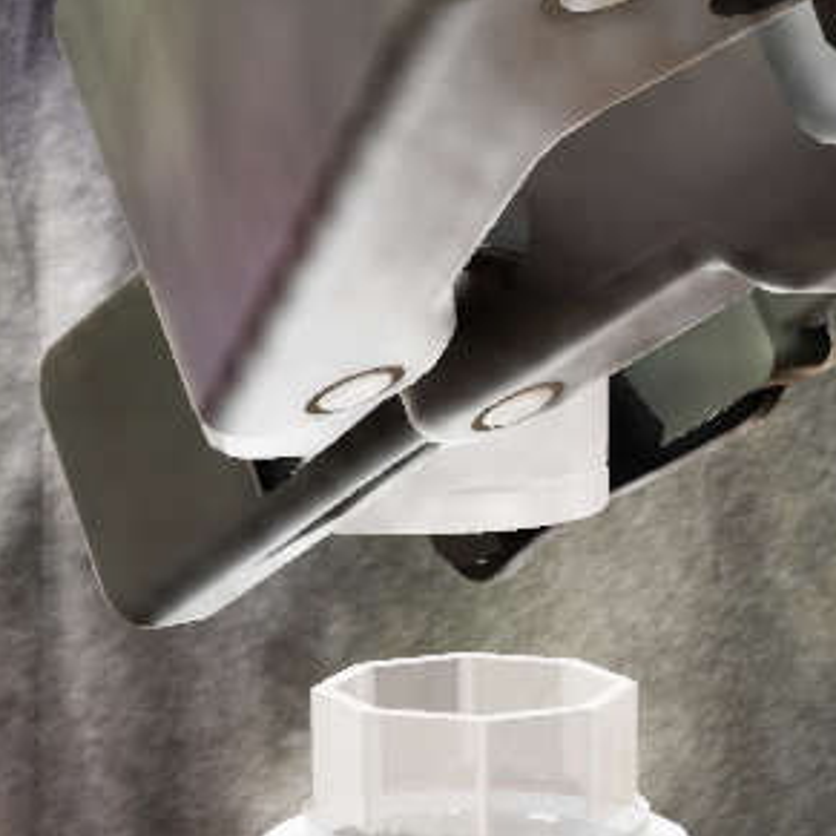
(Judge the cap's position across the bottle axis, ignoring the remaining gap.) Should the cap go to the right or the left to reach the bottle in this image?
The right
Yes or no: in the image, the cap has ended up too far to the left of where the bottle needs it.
Yes
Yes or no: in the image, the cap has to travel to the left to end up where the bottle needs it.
No
